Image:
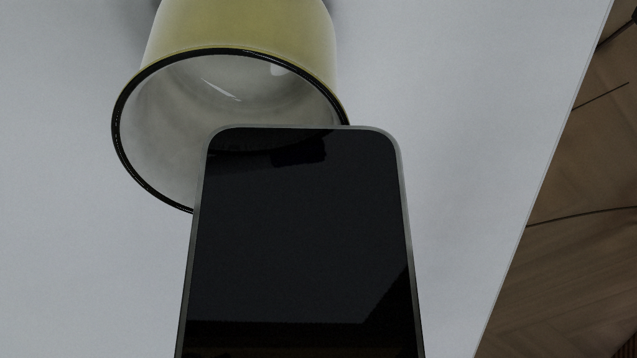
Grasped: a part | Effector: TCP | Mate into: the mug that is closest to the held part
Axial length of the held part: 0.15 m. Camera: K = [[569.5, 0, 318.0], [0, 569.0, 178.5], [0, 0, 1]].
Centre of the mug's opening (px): [232, 148]
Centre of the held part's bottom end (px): [302, 130]
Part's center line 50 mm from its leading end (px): [301, 243]
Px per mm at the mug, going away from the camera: 1.8
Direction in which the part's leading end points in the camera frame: [-0.01, -0.82, 0.57]
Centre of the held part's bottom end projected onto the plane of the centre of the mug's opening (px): [302, 127]
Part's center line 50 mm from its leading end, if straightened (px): [301, 232]

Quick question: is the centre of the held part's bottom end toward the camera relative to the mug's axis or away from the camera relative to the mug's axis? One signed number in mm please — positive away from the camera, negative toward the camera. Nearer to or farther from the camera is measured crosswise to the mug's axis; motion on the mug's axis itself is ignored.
-14.4

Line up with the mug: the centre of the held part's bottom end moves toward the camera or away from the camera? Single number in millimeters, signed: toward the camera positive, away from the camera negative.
-14.4

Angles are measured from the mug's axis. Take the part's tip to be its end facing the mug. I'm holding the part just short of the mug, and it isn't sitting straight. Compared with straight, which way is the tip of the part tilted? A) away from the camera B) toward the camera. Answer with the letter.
B

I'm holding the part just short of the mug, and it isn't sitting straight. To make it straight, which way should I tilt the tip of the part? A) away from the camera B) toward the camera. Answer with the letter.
A

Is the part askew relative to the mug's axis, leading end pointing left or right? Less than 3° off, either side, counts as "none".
none
